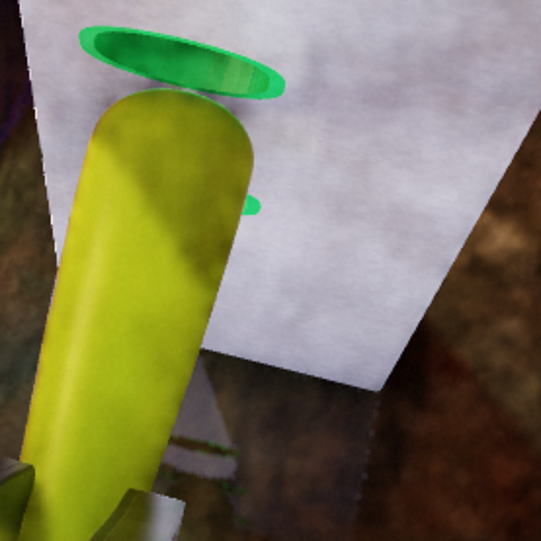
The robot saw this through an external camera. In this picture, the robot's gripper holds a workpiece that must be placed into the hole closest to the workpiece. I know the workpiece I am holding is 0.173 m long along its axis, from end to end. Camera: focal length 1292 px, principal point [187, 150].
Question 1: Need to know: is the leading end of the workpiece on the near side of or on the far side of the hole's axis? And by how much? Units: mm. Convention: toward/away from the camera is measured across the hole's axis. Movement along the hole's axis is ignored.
6.4 mm to the far side
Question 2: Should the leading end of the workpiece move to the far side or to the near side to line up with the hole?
Near side
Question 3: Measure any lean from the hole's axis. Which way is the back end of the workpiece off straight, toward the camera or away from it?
Toward the camera, by 7°.
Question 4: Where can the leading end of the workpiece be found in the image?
[187, 95]
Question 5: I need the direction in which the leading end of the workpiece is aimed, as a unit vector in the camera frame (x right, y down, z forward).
[0.22, -0.81, 0.55]
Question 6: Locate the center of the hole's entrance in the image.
[181, 63]
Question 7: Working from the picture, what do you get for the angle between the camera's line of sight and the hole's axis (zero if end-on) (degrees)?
60
